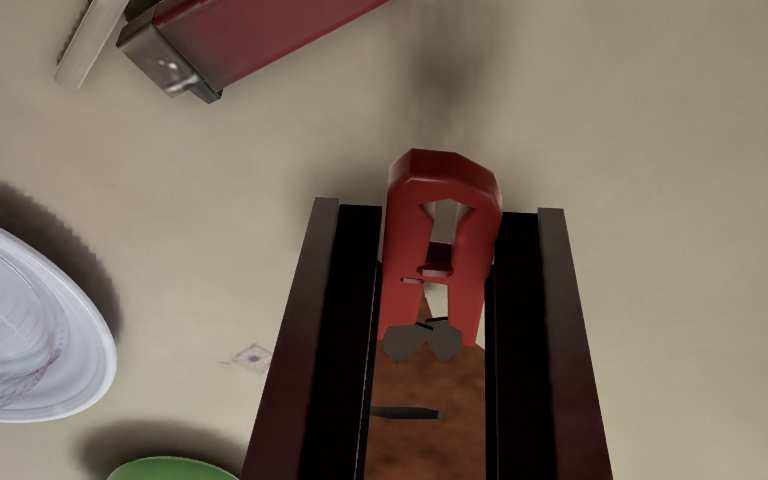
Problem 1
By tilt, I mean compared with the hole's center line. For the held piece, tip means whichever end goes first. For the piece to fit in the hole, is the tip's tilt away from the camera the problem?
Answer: Yes
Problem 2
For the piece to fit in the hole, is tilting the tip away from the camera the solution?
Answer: No
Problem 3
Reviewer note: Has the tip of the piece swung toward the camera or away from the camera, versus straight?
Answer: The tip has swung 19° away from the camera.
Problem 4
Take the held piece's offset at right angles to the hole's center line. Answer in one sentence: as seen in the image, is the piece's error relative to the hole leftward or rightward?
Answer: Its error is rightward.
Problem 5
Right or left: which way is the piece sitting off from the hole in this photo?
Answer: right
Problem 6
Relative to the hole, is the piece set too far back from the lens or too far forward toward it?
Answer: Too far back from the lens, 5.4 mm.
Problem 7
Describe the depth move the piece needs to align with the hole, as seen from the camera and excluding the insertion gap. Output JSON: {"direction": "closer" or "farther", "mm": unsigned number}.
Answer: {"direction": "closer", "mm": 5.4}
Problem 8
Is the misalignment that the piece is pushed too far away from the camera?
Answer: Yes
